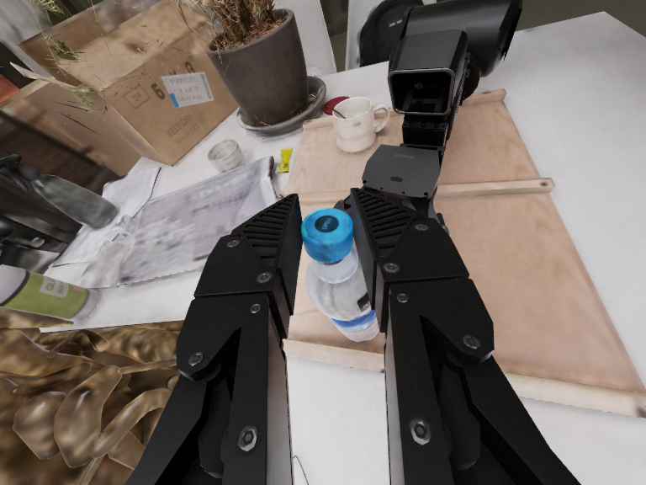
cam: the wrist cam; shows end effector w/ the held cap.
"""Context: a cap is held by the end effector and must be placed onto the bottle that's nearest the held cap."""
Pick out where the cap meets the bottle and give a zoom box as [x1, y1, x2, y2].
[260, 190, 360, 290]
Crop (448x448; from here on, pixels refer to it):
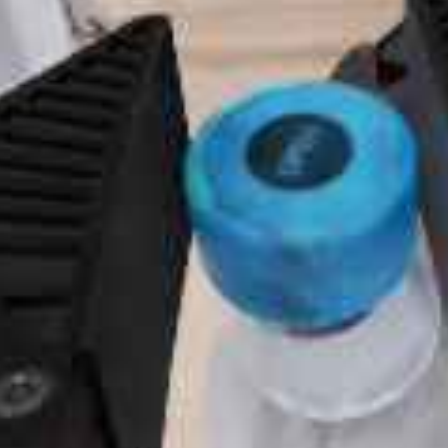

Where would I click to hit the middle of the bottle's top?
(316, 271)

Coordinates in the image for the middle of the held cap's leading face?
(307, 237)

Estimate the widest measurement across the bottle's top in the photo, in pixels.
168

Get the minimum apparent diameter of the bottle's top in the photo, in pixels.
143

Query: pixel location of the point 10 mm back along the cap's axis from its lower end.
(302, 188)

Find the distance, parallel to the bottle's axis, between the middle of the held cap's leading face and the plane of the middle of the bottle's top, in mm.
8.4 mm

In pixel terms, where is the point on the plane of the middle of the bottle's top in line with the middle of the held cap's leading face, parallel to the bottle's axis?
(319, 266)

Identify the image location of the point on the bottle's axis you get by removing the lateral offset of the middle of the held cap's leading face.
(303, 242)

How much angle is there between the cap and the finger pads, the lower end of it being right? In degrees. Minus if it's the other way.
0

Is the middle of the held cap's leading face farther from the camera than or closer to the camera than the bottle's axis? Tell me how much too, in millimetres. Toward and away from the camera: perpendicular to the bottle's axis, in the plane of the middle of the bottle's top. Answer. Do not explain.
0.5 mm farther

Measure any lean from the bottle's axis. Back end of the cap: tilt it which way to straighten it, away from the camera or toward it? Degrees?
Toward the camera, 6°

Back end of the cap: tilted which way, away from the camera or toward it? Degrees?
Away from the camera, 6°

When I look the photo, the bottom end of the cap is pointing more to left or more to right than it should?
left

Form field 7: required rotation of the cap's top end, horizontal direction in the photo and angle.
Left, 11°

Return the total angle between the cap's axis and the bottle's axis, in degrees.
12
